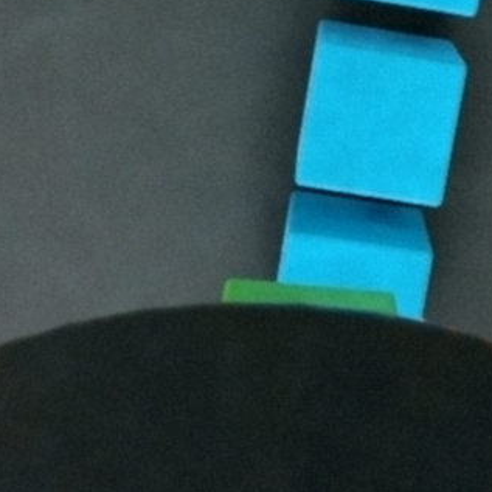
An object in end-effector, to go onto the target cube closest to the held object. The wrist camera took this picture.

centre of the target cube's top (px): (349, 311)
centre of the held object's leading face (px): (303, 363)
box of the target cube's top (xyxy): [264, 230, 434, 390]
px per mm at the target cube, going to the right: 4.9
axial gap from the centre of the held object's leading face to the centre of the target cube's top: 30.5 mm
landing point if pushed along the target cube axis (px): (306, 299)
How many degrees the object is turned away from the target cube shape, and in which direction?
4° counterclockwise
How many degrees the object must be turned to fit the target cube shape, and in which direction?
4° clockwise
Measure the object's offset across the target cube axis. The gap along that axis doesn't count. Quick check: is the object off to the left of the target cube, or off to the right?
It's off to the left.
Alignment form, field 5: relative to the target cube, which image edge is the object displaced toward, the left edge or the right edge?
Left edge
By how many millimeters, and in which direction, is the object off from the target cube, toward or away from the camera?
2.6 mm toward the camera
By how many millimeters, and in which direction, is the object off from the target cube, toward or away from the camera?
2.6 mm toward the camera
